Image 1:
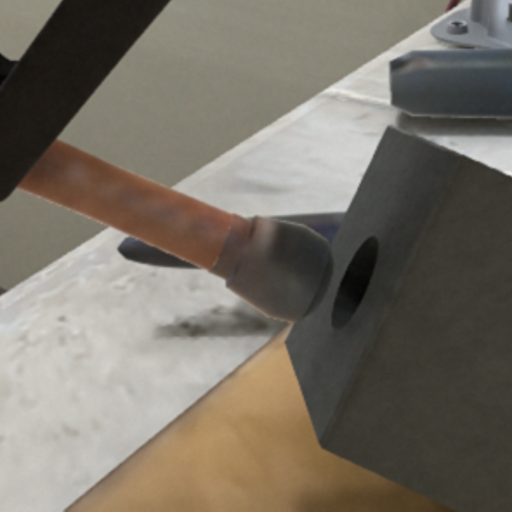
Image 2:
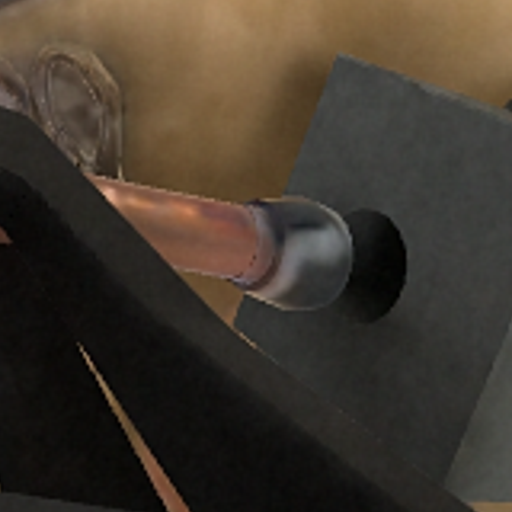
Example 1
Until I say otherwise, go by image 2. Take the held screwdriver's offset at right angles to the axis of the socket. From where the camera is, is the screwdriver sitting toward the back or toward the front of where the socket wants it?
back
